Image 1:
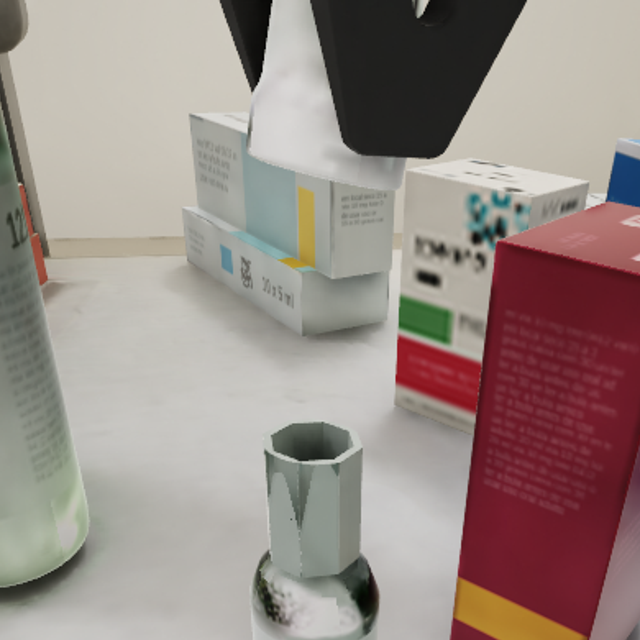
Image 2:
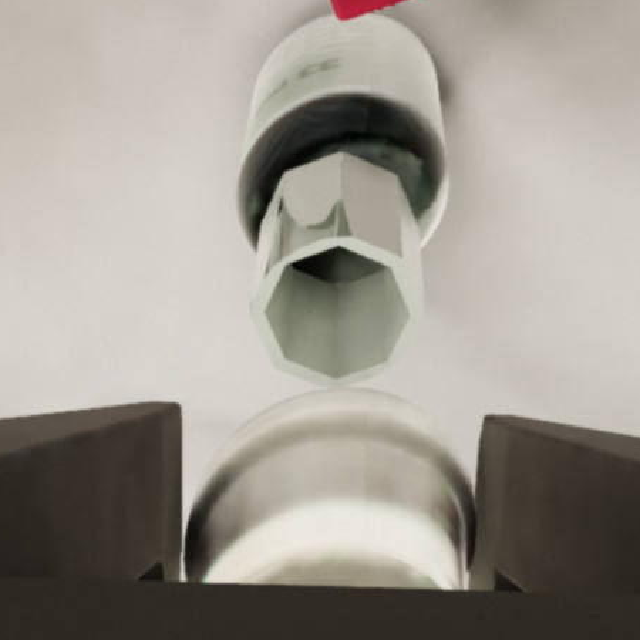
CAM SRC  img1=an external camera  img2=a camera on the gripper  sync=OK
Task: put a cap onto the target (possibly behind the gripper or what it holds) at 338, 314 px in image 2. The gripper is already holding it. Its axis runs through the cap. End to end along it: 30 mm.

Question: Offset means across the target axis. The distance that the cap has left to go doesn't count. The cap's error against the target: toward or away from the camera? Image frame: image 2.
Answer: Toward
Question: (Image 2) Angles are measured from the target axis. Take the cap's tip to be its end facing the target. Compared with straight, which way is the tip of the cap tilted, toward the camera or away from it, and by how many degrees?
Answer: Away from the camera, 11°
